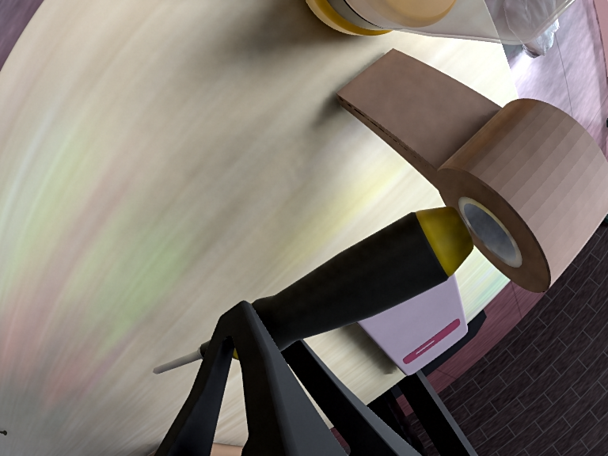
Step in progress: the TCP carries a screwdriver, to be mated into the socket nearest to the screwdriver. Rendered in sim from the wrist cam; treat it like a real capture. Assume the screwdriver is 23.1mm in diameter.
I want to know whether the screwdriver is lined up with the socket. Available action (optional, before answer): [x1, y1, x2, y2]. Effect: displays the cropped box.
[238, 86, 608, 456]
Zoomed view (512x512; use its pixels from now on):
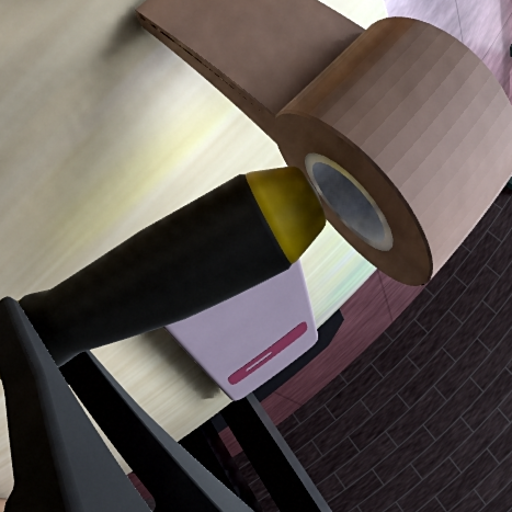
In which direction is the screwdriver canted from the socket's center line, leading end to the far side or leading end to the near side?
near side
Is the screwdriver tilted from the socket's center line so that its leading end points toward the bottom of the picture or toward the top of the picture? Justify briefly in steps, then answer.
Leading end at (317, 191)
50 mm back along its center line: (126, 291)
If it were straight, that would be at (139, 343)
The difference has a component of 53.1 px toward the top of the picture
At about 4.32 px/mm, that's 53.1 / 4.32 = 12.3 mm
Its rear end leans asin(12.3 / 50) = 14° that way, so its leading end points toward the bottom of the picture
Answer: down
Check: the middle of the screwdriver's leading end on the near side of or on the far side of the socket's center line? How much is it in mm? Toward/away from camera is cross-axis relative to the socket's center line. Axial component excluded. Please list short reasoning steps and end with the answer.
Leading end at (317, 191), socket at (347, 202)
Gap along the axis ≈ 5.9 mm
Pushed straight in, it lands at (335, 173)
Its miss has a component of 10.6 px to the near side
Scale that way ≈ 1.39 px/mm
Offset = 10.6 / 1.39 = 7.6 mm
Answer: near side, 7.6 mm
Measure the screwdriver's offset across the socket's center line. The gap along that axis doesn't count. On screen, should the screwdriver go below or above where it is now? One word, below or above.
below
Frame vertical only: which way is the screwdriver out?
Toward the top
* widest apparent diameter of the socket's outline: 103 px
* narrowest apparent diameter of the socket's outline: 32 px
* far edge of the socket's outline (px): (336, 211)
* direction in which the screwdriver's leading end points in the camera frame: [0.79, -0.48, -0.39]
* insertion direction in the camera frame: [0.75, -0.65, -0.12]
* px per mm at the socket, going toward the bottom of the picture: 4.3
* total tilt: 19 deg
